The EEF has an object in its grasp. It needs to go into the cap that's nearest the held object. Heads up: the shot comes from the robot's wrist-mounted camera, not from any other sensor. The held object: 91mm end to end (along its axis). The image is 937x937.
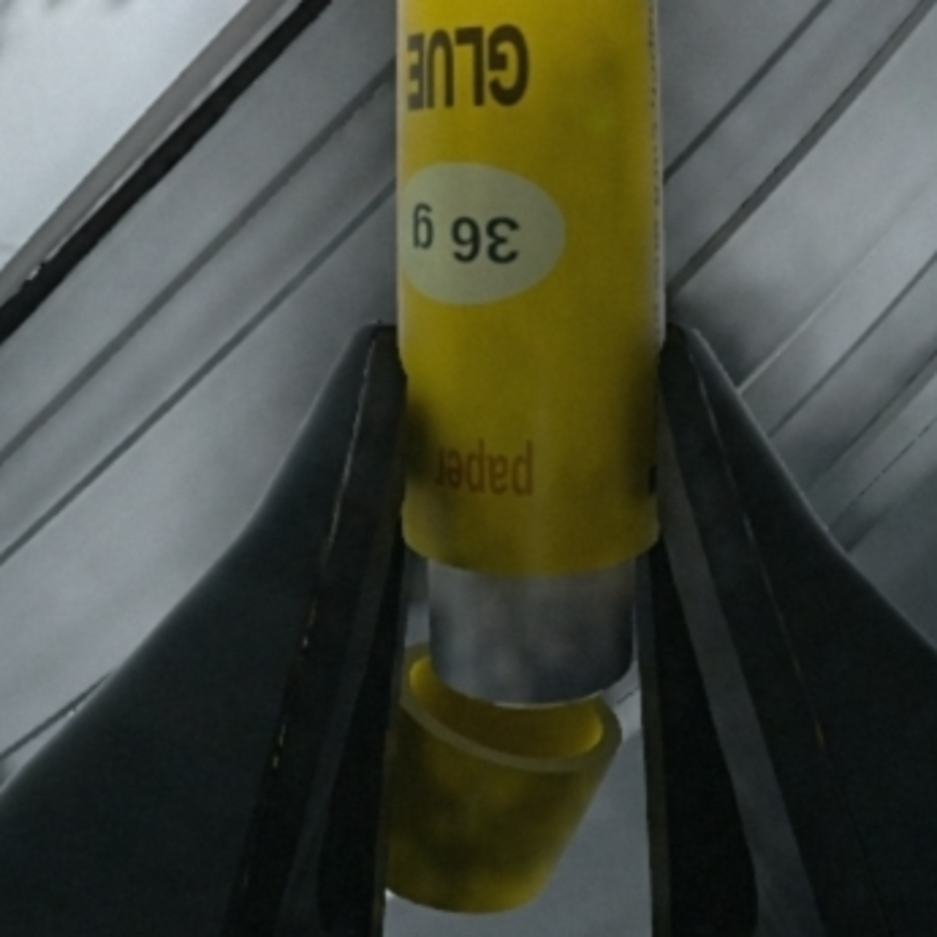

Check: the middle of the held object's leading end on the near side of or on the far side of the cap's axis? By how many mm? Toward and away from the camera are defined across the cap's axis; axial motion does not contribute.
5 mm to the near side
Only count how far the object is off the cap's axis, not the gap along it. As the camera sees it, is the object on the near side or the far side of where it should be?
the near side
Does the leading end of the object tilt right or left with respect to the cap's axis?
right
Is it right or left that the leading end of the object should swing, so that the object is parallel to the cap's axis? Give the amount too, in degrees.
19° left
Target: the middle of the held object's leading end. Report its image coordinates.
[530, 667]
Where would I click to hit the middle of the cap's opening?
[506, 702]
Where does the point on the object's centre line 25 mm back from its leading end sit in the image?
[531, 437]
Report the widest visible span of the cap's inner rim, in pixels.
200
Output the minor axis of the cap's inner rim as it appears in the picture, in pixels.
92
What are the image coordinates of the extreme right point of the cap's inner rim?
[601, 734]
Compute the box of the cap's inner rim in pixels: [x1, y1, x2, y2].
[409, 650, 601, 758]
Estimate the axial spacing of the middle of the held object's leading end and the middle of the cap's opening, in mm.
8
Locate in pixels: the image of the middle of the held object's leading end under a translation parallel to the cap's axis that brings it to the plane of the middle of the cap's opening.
[504, 727]
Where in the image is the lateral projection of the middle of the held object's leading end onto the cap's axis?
[532, 643]
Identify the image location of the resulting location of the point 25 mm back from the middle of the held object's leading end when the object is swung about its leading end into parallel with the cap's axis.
[619, 450]
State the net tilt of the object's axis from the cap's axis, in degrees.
19
